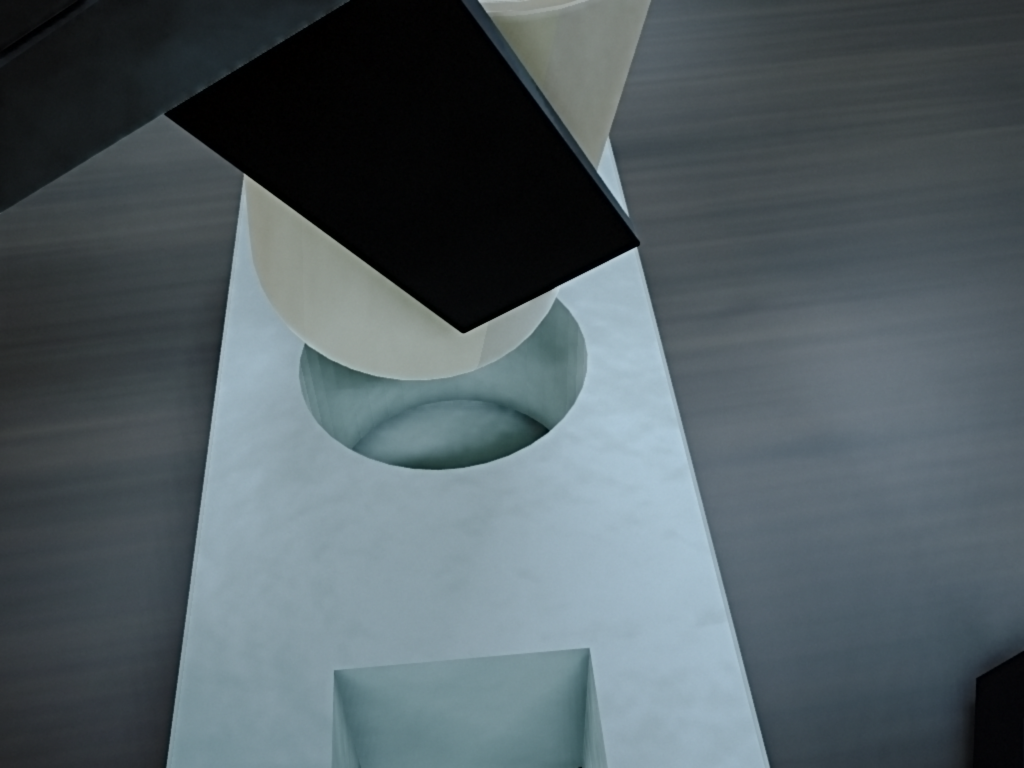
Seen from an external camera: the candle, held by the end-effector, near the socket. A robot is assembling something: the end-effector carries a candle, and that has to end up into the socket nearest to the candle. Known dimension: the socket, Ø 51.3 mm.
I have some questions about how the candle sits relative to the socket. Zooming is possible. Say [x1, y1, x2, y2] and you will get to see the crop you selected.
[170, 0, 740, 570]
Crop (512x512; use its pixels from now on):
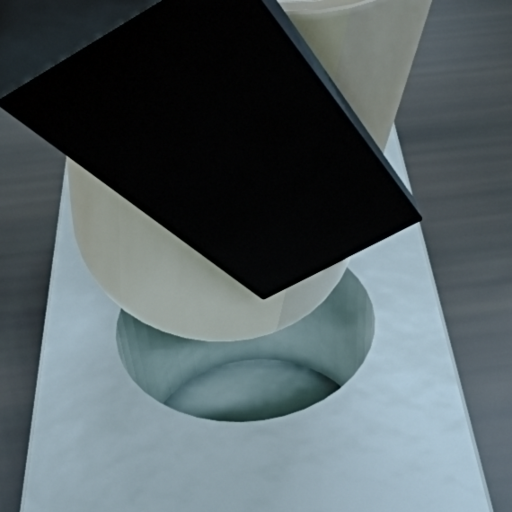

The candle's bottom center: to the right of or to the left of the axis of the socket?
Left

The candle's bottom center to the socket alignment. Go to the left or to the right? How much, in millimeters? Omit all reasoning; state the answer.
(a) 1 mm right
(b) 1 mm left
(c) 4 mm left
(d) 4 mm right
d

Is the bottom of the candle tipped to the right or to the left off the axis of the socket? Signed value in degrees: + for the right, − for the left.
-8

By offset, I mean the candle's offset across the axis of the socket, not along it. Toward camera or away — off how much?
2 mm away from the camera.

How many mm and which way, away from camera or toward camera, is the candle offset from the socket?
2 mm away from the camera.

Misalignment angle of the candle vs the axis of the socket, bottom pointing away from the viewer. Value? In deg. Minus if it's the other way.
13

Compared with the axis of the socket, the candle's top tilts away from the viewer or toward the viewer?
Toward
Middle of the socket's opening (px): (245, 320)
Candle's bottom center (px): (215, 229)
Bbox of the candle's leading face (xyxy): [77, 128, 347, 344]
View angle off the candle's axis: 37 degrees
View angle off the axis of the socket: 45 degrees
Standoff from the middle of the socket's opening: 22 mm
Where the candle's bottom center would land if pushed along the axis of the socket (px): (224, 314)
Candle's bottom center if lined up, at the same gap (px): (237, 234)
